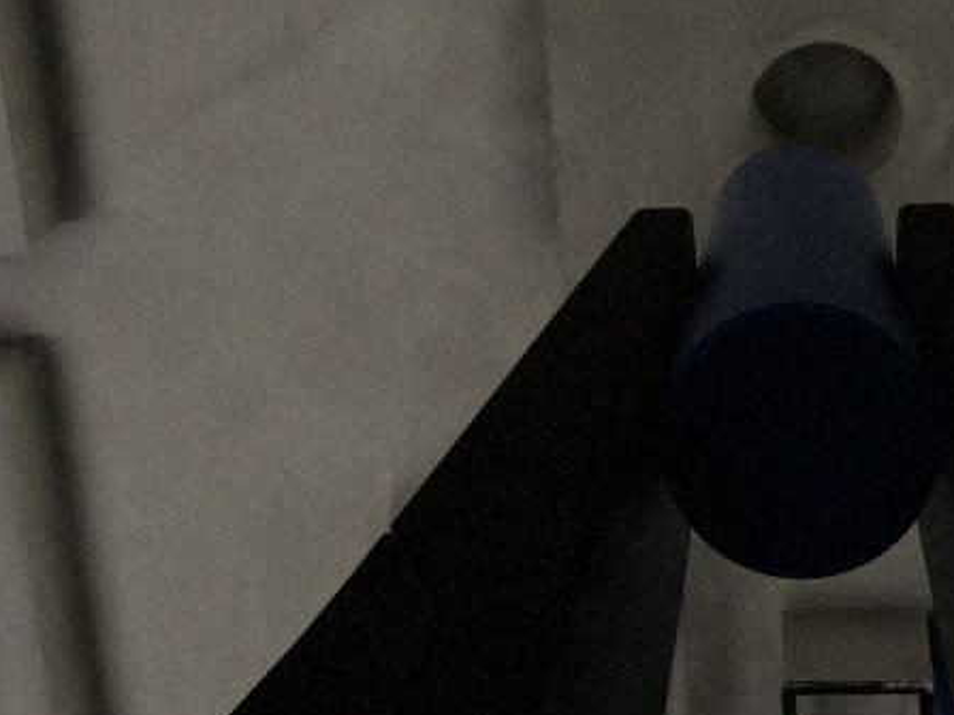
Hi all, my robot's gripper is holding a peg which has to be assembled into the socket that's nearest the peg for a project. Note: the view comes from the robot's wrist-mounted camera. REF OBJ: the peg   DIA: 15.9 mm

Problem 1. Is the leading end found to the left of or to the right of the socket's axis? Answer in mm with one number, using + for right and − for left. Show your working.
Leading end at (796, 227), socket at (825, 117)
Gap along the axis ≈ 25.3 mm
Pushed straight in, it lands at (796, 130)
Its miss has a component of 29.6 px left
Scale that way ≈ 8.97 px/mm
Offset = 29.6 / 8.97 = 3.3 mm
So: -3.3
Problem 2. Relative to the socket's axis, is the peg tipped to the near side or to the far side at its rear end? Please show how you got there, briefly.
Leading end at (796, 227)
30 mm back along its center line: (798, 333)
If it were straight, that would be at (798, 407)
The difference has a component of 71.1 px to the near side
At about 12.85 px/mm, that's 71.1 / 12.85 = 5.5 mm
Its rear end leans asin(5.5 / 30) = 11° that way, so its leading end points to the far side
So: near side
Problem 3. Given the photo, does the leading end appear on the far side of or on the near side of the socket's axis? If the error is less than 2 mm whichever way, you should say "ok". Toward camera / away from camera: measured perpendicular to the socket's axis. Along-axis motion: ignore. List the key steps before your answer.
Leading end at (796, 227), socket at (825, 117)
Gap along the axis ≈ 25.3 mm
Pushed straight in, it lands at (796, 130)
Its miss has a component of 12.9 px to the far side
Scale that way ≈ 8.49 px/mm
Offset = 12.9 / 8.49 = 1.5 mm
So: ok
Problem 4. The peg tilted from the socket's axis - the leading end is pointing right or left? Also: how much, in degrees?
0°
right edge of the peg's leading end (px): (882, 225)
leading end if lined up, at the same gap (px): (831, 211)
